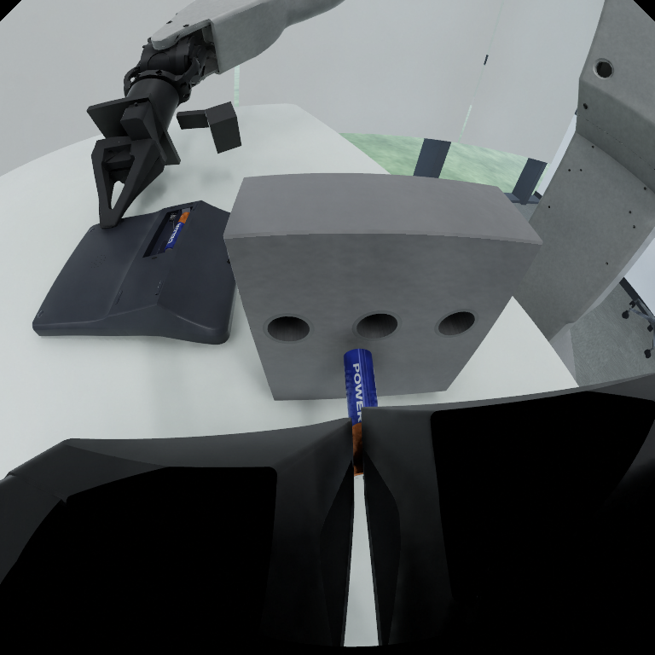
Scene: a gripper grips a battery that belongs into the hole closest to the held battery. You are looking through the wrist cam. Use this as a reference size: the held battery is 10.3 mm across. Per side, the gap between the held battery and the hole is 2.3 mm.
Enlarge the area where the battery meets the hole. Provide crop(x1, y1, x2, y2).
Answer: crop(290, 290, 440, 440)
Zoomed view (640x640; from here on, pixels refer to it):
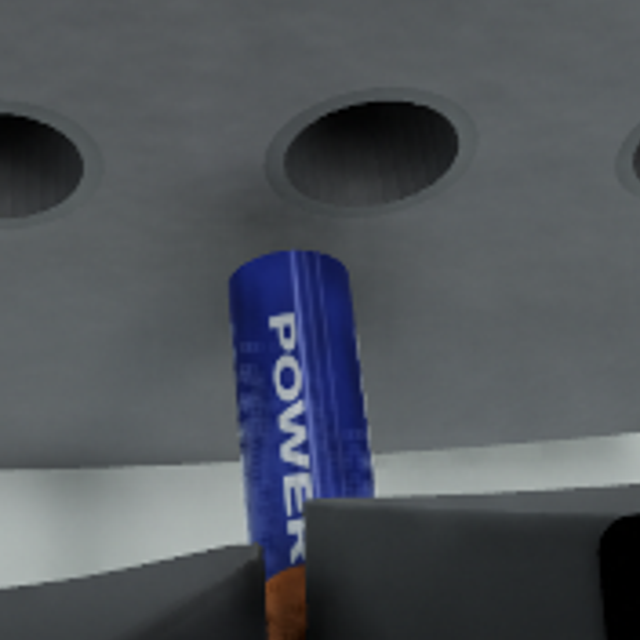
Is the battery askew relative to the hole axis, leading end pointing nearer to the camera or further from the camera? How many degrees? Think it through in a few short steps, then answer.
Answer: Leading end at (287, 275)
20 mm back along its center line: (309, 493)
If it were straight, that would be at (312, 494)
The difference has a component of 1.0 px nearer to the camera
At about 4.68 px/mm, that's 1.0 / 4.68 = 0.2 mm
Its rear end leans asin(0.2 / 20) = 1° that way, so its leading end points further from the camera
Final answer: further, 1°
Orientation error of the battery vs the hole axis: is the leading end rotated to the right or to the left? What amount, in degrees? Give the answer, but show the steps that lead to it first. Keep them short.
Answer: Leading end at (287, 275)
20 mm back along its center line: (309, 493)
If it were straight, that would be at (312, 494)
The difference has a component of 2.8 px to the left
At about 12.93 px/mm, that's 2.8 / 12.93 = 0.2 mm
Its rear end leans asin(0.2 / 20) = 1° that way, so its leading end points to the right
Final answer: right, 1°
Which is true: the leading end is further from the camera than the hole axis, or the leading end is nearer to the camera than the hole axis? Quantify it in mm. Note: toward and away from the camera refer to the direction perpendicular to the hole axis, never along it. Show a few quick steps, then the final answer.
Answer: Leading end at (287, 275), hole at (371, 156)
Gap along the axis ≈ 6.3 mm
Pushed straight in, it lands at (280, 214)
Its miss has a component of 43.3 px further from the camera
Scale that way ≈ 6.65 px/mm
Offset = 43.3 / 6.65 = 6.5 mm
Final answer: further, 6.5 mm
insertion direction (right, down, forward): [-0.05, -0.80, 0.59]
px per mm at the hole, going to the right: 12.0
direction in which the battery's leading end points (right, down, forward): [-0.04, -0.80, 0.60]
